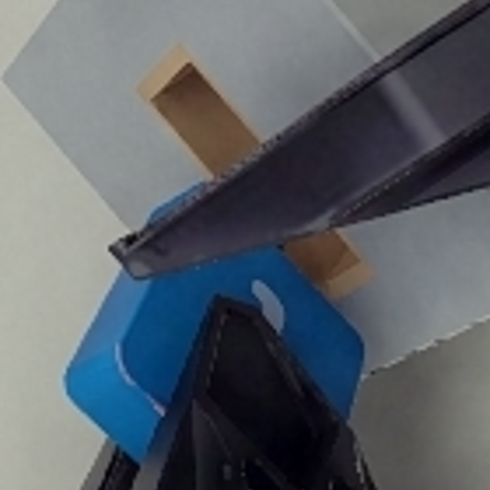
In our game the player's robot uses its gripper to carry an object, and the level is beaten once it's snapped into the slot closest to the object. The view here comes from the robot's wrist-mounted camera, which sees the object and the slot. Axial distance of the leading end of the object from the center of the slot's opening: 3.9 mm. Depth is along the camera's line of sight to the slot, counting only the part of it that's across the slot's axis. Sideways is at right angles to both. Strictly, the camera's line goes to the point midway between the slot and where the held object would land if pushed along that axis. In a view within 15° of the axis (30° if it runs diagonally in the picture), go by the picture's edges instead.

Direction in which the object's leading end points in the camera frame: [0.32, -0.59, 0.74]
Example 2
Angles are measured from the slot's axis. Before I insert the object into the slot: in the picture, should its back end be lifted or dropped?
Lifted
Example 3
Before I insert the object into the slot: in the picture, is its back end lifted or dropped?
Dropped
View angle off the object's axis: 45.2°
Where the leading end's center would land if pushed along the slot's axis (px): (279, 256)
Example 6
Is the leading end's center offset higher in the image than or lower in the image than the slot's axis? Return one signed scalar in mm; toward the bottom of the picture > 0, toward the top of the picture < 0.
9.6
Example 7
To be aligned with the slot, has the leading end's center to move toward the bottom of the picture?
No
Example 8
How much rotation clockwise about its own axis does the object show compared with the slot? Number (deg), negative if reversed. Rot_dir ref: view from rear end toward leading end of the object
8.8
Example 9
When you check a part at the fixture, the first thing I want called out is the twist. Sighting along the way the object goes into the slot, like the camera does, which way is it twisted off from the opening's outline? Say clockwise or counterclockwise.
clockwise
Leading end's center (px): (264, 272)
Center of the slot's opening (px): (252, 178)
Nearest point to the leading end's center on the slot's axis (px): (236, 193)
